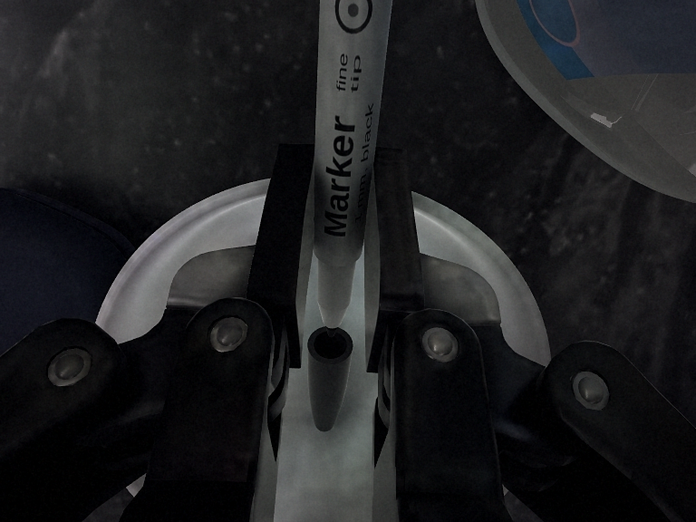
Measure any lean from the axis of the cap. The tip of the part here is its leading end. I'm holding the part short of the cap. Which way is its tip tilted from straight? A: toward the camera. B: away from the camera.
B
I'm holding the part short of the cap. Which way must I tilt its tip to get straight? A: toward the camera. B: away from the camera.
A
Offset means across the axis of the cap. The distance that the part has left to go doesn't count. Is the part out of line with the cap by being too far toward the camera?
Yes
